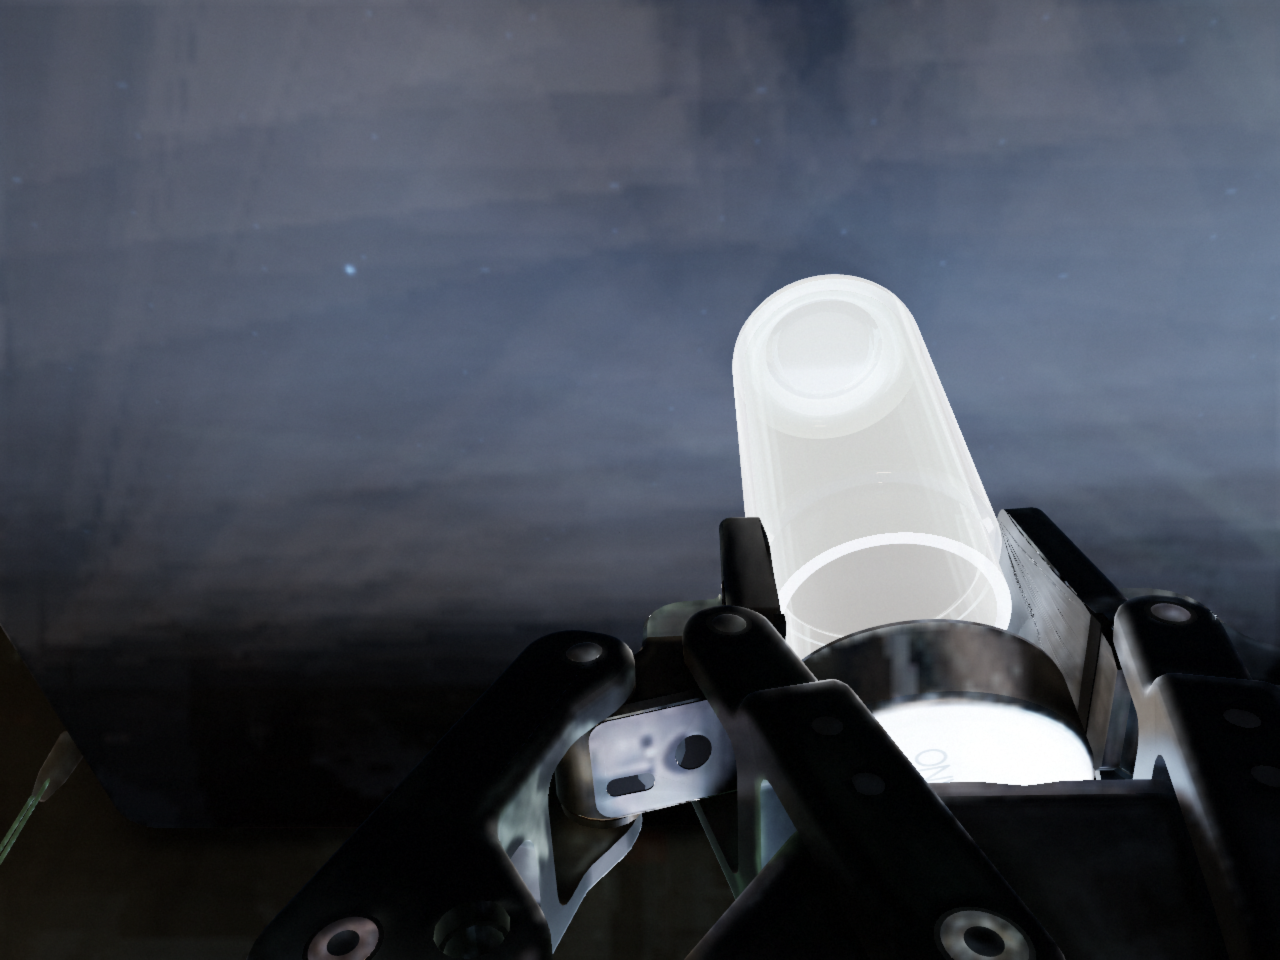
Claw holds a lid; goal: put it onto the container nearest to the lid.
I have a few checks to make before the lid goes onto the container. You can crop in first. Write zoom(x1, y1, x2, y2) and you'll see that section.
zoom(630, 400, 1170, 940)
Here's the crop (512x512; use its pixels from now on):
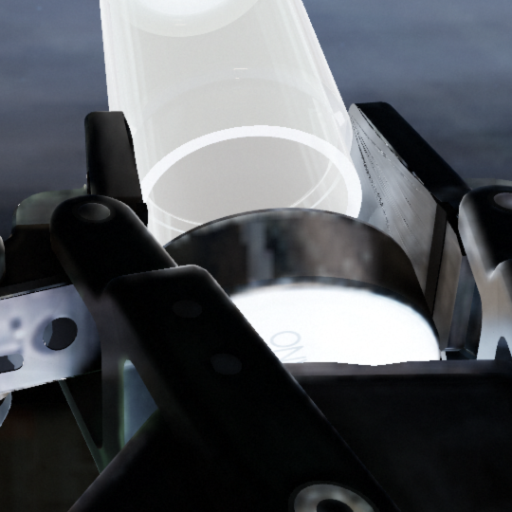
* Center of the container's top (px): [245, 211]
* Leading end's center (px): [266, 298]
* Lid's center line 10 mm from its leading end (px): [279, 355]
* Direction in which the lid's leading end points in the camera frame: [0.02, -0.65, 0.76]
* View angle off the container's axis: 47°
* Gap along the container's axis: 16.5 mm
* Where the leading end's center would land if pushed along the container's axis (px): [248, 221]
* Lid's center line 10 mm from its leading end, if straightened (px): [279, 352]
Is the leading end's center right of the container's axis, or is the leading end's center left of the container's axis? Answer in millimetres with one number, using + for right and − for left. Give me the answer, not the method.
+0.2
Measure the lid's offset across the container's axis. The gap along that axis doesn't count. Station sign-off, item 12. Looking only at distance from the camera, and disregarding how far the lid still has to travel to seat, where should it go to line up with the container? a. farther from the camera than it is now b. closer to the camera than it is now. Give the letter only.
b
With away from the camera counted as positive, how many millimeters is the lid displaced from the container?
2.6 mm
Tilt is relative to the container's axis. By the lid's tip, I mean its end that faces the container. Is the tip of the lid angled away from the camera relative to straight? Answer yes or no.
no
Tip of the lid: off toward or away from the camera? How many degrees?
Toward, 4°
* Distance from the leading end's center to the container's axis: 2.6 mm
